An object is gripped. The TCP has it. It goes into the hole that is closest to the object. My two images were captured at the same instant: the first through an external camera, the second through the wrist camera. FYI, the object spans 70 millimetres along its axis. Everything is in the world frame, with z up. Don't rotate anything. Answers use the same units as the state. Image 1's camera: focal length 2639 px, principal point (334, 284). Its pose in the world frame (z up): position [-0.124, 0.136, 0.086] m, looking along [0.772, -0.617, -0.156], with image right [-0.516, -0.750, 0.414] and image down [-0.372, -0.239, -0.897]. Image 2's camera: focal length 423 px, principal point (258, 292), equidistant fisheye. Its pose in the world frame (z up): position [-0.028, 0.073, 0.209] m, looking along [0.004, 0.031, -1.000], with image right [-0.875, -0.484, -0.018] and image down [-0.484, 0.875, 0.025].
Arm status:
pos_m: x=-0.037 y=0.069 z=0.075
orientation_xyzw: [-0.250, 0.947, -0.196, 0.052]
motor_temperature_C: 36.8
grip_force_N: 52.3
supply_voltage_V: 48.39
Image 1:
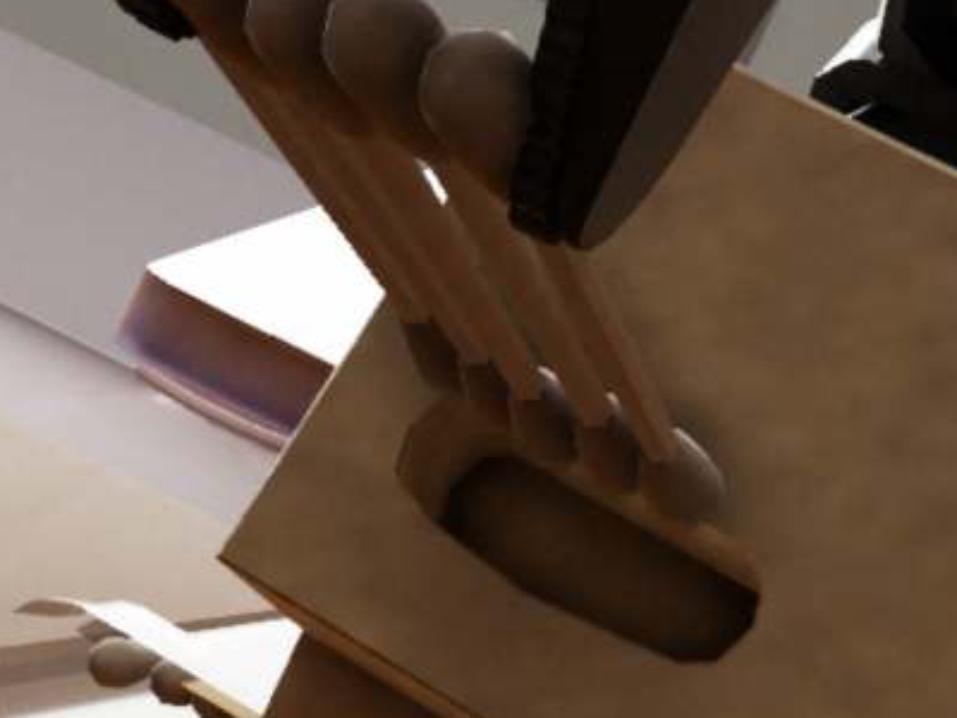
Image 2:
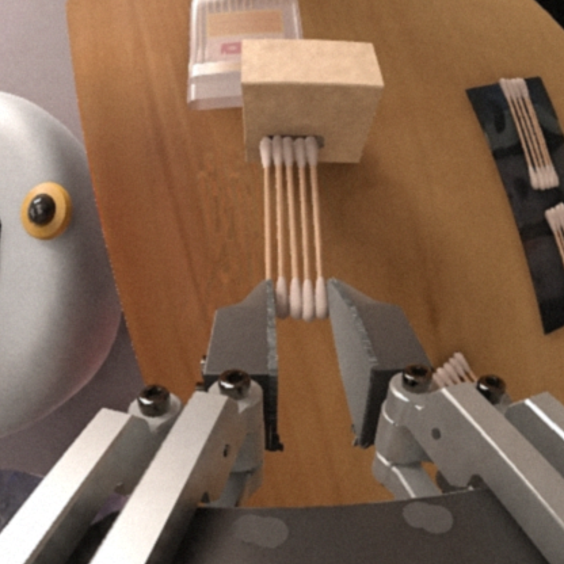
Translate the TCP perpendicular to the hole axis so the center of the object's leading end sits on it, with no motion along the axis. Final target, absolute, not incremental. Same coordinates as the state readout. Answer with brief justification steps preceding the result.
Now at x=-0.037 y=0.069 z=0.075
Move by x=-0.003 y=0.000 z=-0.005
x: -0.037 - 0.003 = -0.040
y: 0.069 + 0.000 = 0.069
z: 0.075 - 0.005 = 0.070
Answer: x=-0.040 y=0.069 z=0.070
